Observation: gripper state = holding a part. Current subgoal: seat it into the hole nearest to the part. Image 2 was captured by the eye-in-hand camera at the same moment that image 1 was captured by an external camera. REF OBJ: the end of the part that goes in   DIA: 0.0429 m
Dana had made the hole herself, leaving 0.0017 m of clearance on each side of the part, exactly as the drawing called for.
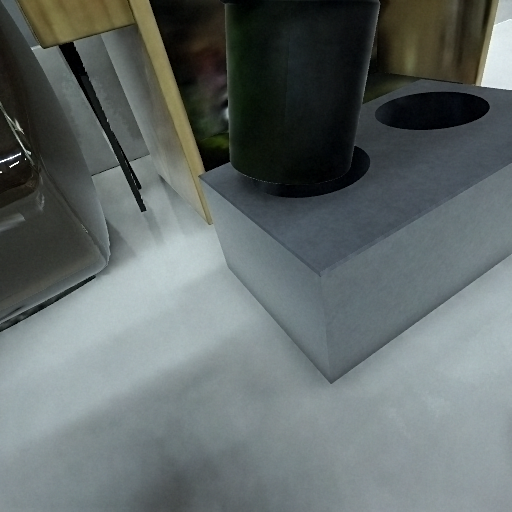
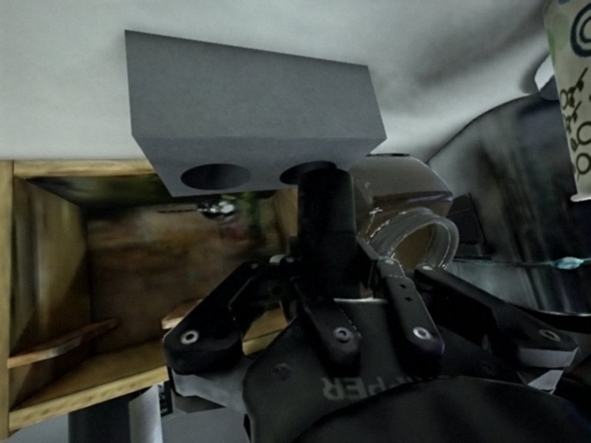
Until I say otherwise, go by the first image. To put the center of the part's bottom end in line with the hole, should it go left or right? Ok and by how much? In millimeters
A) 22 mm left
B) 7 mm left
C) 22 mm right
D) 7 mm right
D
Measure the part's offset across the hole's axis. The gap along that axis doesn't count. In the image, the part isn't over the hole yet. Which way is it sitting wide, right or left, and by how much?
Left, 7 mm
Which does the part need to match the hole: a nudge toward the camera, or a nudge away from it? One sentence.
It needs a nudge away from the camera.
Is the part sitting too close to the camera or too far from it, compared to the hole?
Too close
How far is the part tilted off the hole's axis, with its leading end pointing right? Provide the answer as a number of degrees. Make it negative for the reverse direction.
-11
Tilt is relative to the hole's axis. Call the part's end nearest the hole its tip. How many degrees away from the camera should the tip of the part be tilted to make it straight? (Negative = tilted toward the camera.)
5°
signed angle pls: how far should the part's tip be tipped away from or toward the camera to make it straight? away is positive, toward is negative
+5°
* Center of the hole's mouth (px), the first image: [308, 166]
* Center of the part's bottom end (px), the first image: [289, 160]
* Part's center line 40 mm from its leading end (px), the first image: [299, 26]
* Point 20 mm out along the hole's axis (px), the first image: [303, 114]
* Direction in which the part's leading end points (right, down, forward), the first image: [-0.01, 0.81, 0.58]
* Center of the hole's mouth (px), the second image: [307, 174]
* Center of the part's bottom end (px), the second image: [324, 180]
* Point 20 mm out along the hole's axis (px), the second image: [312, 198]
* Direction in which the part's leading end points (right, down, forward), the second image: [0.01, -0.97, 0.26]
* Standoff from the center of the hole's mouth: 8 mm
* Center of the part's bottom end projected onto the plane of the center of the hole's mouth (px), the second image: [322, 171]
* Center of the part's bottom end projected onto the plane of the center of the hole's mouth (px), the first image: [292, 180]
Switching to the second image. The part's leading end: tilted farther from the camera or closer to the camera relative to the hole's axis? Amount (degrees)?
Farther, 8°
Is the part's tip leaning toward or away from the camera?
It's leaning away from the camera.
